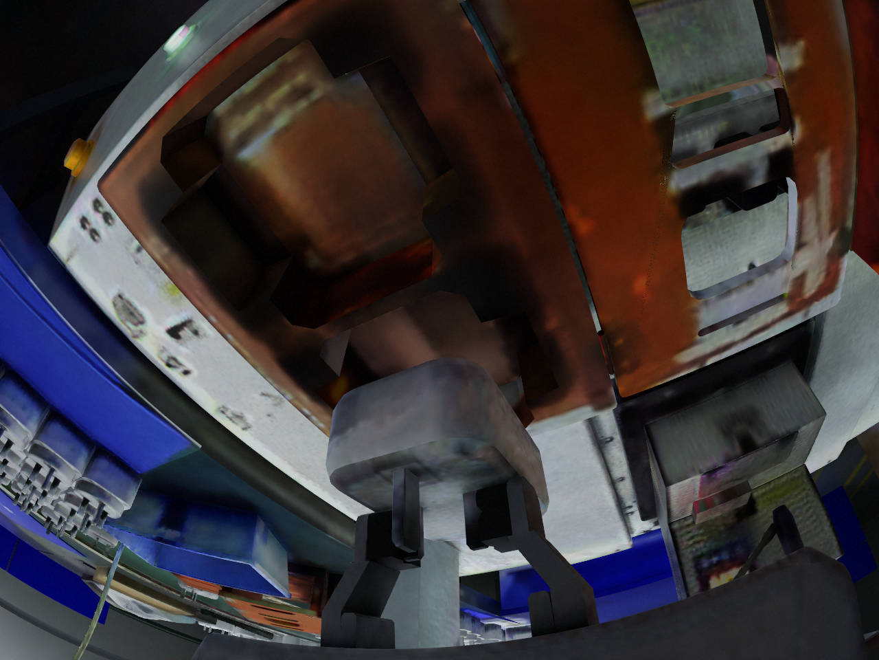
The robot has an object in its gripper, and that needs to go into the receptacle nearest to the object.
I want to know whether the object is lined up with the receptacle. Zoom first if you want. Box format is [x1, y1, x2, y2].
[160, 190, 630, 660]
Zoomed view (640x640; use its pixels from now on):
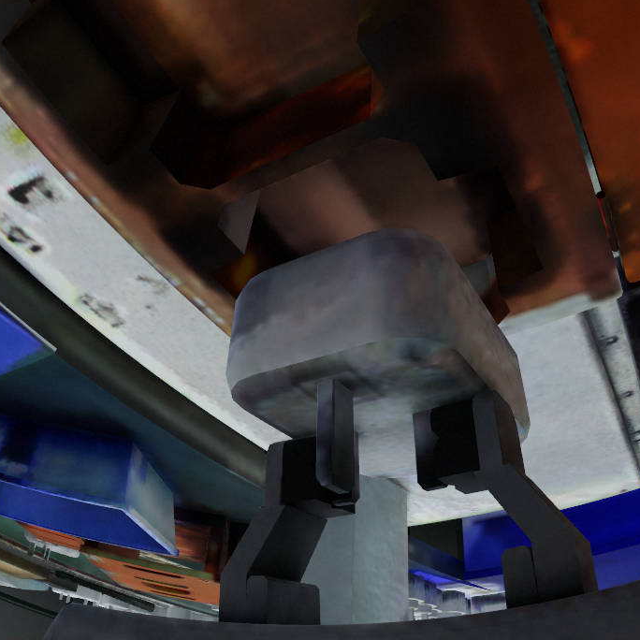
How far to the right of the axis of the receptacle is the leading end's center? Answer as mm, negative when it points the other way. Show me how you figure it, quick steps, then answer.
Leading end at [389, 327], receptacle at [375, 274]
Gap along the axis ≈ 19.9 mm
Pushed straight in, it lands at [389, 273]
Its miss has a component of 13.8 px to the right
Scale that way ≈ 3.38 px/mm
Offset = 13.8 / 3.38 = 4.1 mm
Answer: 4.1
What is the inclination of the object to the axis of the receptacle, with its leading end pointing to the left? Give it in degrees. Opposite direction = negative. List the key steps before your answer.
Leading end at [389, 327]
50 mm back along its center line: [399, 506]
If it were straight, that would be at [389, 503]
The difference has a component of 10.0 px to the right
At about 4.47 px/mm, that's 10.0 / 4.47 = 2.2 mm
Its tail end leans asin(2.2 / 50) = 3° that way, so its leading end points to the left
Answer: 3
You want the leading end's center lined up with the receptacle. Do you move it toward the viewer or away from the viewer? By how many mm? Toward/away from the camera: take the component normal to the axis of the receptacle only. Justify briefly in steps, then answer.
Leading end at [389, 327], receptacle at [375, 274]
Gap along the axis ≈ 19.9 mm
Pushed straight in, it lands at [389, 273]
Its miss has a component of 1.2 px toward the viewer
Scale that way ≈ 2.24 px/mm
Offset = 1.2 / 2.24 = 0.5 mm
Answer: Away, 0.5 mm
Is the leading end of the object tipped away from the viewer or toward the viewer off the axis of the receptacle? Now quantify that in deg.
Toward, 3°
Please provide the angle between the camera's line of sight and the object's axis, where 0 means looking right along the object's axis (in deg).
57°
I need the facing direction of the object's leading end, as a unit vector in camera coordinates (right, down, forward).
[-0.04, -0.68, 0.73]
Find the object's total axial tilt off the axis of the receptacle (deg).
4°
